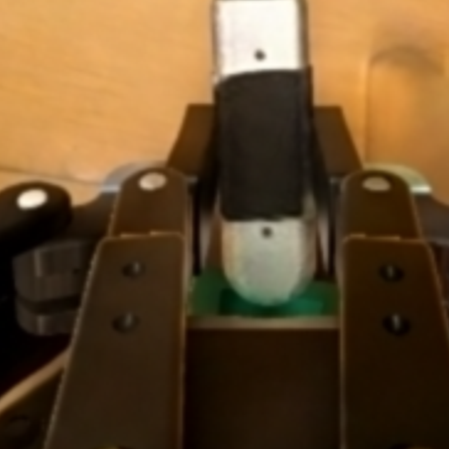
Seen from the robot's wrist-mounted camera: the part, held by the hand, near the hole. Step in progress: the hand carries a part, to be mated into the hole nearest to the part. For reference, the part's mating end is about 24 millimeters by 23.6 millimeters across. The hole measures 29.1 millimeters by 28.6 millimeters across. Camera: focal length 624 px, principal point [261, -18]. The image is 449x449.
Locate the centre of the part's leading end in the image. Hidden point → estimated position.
[270, 281]

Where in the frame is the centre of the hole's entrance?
[273, 342]

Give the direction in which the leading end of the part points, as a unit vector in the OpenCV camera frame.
[0.04, 0.99, 0.14]

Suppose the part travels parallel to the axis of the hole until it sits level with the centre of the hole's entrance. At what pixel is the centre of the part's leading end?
[268, 291]

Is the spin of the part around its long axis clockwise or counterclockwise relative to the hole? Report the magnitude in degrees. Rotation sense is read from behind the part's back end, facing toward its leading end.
1° clockwise

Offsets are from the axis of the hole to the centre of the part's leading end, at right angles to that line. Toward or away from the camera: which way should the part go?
Toward the camera

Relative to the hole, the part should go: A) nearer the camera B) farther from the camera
A

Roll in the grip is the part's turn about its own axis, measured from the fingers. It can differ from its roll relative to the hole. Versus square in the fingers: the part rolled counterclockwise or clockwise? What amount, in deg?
0°

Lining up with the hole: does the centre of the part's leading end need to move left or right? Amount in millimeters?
4.2 mm right

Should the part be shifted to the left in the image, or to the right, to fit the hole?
It should be shifted to the right.

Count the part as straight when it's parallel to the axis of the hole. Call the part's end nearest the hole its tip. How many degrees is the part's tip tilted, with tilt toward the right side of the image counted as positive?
14°

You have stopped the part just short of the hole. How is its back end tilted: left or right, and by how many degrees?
Left, 14°

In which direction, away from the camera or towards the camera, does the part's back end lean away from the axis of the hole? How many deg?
10° away

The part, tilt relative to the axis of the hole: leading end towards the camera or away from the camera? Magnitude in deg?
10° towards

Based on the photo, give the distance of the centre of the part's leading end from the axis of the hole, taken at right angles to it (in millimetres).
15.3
